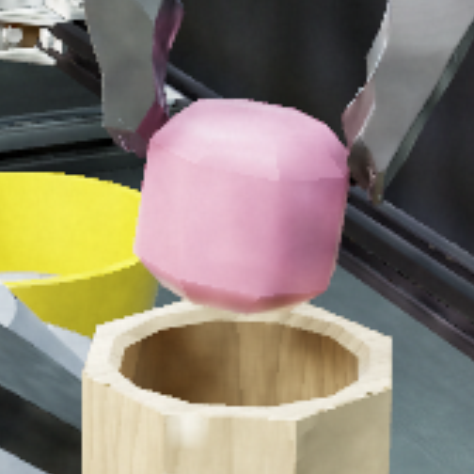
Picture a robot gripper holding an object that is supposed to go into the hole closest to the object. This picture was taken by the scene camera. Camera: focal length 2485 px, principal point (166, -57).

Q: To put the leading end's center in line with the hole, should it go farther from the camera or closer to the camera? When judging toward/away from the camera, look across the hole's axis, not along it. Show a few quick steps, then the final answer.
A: Leading end at (230, 290), hole at (240, 355)
Gap along the axis ≈ 8.5 mm
Pushed straight in, it lands at (229, 347)
Its miss has a component of 6.9 px farther from the camera
Scale that way ≈ 2.77 px/mm
Offset = 6.9 / 2.77 = 2.5 mm
Final answer: Closer

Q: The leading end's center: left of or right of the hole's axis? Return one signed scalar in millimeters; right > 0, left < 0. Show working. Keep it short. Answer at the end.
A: Leading end at (230, 290), hole at (240, 355)
Gap along the axis ≈ 8.5 mm
Pushed straight in, it lands at (229, 347)
Its miss has a component of 11.2 px left
Scale that way ≈ 7.18 px/mm
Offset = 11.2 / 7.18 = 1.6 mm
Final answer: -1.6

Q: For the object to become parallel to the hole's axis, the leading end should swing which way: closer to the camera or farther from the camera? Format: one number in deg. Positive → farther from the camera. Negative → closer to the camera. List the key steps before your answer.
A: Leading end at (230, 290)
20 mm back along its center line: (252, 152)
If it were straight, that would be at (231, 153)
The difference has a component of 2.2 px farther from the camera
At about 2.24 px/mm, that's 2.2 / 2.24 = 1.0 mm
Its back end leans asin(1.0 / 20) = 3° that way, so its leading end points closer to the camera
Final answer: 3

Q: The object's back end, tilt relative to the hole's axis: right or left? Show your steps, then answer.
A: Leading end at (230, 290)
20 mm back along its center line: (252, 152)
If it were straight, that would be at (231, 153)
The difference has a component of 20.6 px right
At about 7.28 px/mm, that's 20.6 / 7.28 = 2.8 mm
Its back end leans asin(2.8 / 20) = 8° that way, so its leading end points left
Final answer: Right

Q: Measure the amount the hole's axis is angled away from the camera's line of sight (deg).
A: 68°

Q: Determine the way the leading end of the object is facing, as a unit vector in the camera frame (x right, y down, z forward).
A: [-0.15, 0.97, 0.18]
